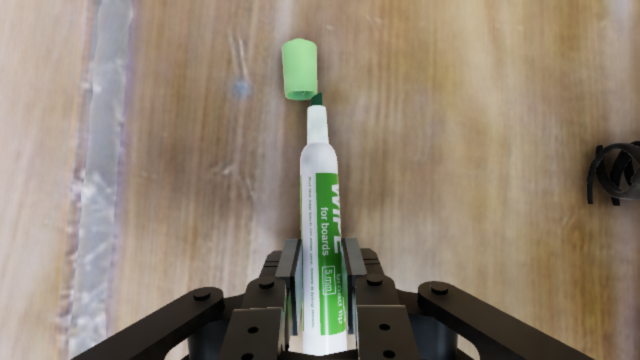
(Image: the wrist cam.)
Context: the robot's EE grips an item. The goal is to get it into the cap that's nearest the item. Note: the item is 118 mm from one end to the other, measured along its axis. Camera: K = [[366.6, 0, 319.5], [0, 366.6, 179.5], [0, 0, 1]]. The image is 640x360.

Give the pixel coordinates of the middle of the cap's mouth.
(301, 95)
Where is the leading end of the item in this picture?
(318, 92)
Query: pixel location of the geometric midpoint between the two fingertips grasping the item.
(321, 266)
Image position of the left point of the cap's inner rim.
(287, 95)
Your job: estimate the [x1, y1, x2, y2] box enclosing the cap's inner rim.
[287, 90, 315, 99]
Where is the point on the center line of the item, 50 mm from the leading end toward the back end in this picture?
(322, 207)
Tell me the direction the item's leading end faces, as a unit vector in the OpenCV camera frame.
[-0.03, -0.99, 0.10]
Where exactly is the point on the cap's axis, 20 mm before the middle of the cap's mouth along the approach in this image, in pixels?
(303, 136)
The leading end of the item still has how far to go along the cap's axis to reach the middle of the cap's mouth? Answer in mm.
4 mm
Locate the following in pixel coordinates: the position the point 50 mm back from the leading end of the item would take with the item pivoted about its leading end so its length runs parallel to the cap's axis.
(323, 206)
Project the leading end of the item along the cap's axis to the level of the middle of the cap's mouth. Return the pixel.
(317, 82)
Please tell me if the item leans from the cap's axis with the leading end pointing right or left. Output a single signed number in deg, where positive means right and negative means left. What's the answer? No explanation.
1
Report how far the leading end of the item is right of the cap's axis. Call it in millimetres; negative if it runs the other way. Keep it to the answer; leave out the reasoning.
8
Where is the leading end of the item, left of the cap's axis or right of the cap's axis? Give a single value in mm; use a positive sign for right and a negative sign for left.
8
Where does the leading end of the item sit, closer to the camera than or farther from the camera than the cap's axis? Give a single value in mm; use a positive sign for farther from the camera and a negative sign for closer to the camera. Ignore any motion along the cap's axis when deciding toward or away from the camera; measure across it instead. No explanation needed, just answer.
-16
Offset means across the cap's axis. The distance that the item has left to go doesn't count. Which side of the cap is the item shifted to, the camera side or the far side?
The camera side, 16 mm.
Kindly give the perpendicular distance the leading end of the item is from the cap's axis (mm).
18 mm
